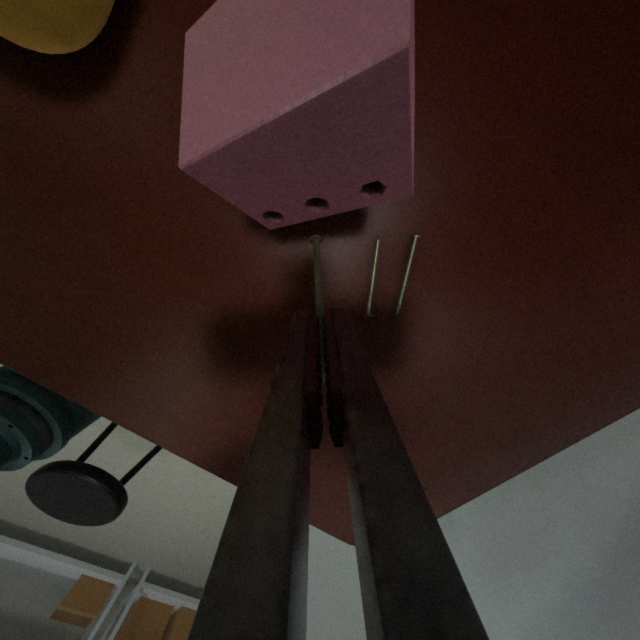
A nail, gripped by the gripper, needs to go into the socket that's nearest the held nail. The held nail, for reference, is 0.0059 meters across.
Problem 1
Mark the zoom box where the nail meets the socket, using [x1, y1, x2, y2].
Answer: [230, 160, 400, 330]
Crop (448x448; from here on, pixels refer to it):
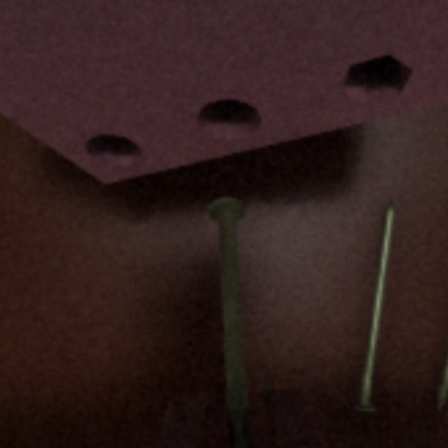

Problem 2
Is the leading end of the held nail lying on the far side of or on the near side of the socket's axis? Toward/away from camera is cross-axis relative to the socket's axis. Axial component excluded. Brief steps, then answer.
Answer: Leading end at [227, 208], socket at [229, 120]
Gap along the axis ≈ 12.3 mm
Pushed straight in, it lands at [229, 134]
Its miss has a component of 14.7 px to the far side
Scale that way ≈ 3.67 px/mm
Offset = 14.7 / 3.67 = 4.0 mm
=> Far side

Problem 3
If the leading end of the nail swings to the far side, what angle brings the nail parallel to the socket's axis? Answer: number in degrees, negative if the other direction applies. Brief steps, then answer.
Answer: If it were straight, the nail would be seen about 66° from end-on
It's seen about 56° from end-on
Its rear end leans 66 - 56 = 10° to the near side, so its leading end points to the far side
=> -10

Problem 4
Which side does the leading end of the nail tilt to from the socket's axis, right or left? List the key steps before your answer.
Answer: Leading end at [227, 208]
30 mm back along its center line: [236, 383]
If it were straight, that would be at [221, 389]
The difference has a component of 14.0 px right
At about 6.33 px/mm, that's 14.0 / 6.33 = 2.2 mm
Its rear end leans asin(2.2 / 30) = 4° that way, so its leading end points left
=> Left
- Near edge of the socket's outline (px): [230, 99]
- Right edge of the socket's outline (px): [261, 121]
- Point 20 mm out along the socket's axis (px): [225, 245]
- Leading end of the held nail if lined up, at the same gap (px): [227, 197]
